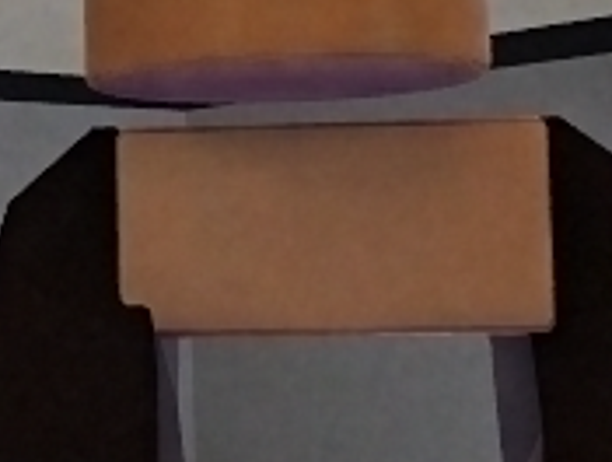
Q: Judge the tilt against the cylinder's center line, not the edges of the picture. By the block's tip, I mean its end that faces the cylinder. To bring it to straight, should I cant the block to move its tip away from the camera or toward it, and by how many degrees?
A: Tip toward the camera, 3°

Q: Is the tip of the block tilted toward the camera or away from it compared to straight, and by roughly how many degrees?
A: Away from the camera, 3°

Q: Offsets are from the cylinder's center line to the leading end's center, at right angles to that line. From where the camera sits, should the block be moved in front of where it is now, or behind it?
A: in front

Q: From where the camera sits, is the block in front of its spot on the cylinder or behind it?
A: behind

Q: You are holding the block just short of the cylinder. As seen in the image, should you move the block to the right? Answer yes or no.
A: No

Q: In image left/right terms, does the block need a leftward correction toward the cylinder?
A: Yes
